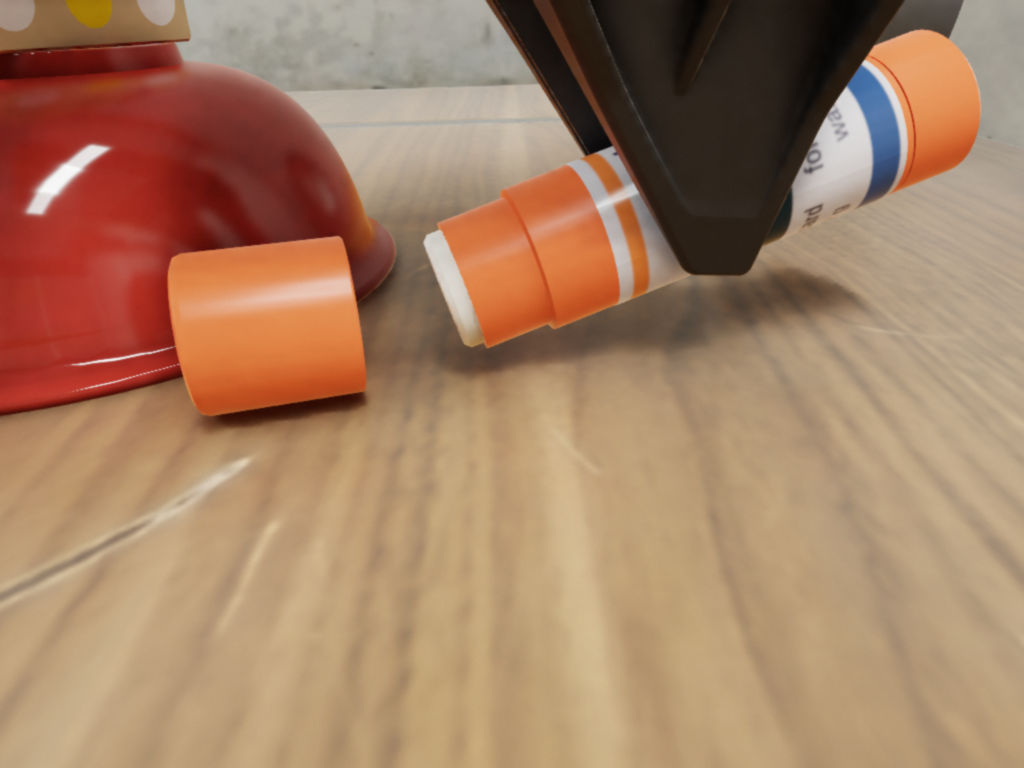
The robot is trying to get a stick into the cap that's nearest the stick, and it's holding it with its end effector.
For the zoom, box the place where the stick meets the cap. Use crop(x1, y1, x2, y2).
crop(250, 30, 720, 500)
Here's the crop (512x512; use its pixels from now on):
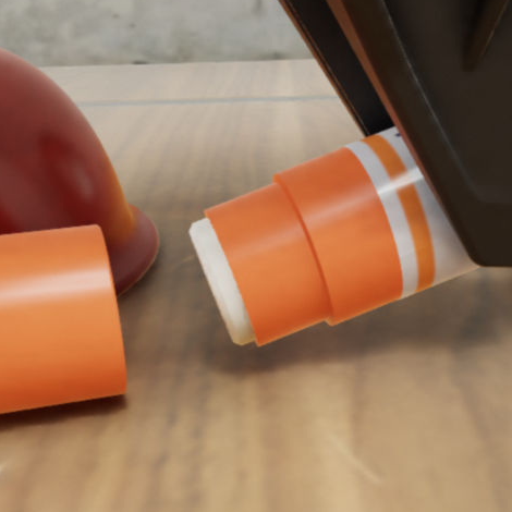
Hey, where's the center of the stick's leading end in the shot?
(211, 287)
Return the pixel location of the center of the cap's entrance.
(111, 310)
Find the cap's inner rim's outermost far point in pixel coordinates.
(107, 310)
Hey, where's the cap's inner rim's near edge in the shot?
(117, 309)
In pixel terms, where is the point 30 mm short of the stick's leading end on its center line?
(382, 219)
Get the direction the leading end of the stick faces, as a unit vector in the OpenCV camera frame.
[-0.93, 0.37, -0.06]
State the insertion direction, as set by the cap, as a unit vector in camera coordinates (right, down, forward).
[-0.95, 0.16, -0.26]
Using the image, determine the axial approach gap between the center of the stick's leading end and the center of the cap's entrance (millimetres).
16.1 mm
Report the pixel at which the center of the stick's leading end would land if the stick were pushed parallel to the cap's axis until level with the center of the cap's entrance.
(109, 300)
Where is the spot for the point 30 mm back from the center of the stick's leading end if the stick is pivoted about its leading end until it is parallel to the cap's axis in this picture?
(382, 264)
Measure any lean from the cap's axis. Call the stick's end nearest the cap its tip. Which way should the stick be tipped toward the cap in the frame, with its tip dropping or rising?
rising
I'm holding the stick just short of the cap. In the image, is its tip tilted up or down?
Down
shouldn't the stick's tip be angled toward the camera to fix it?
yes
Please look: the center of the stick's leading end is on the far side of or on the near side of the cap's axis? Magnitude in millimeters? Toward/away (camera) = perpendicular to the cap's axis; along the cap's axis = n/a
Hard to tell from this view: probably between 6.0 mm to the near side and 5.0 mm to the far side. I'd look again from closer, or from another side.
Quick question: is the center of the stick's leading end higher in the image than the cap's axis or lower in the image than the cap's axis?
higher
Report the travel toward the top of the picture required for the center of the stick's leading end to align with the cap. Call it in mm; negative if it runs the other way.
-1.4
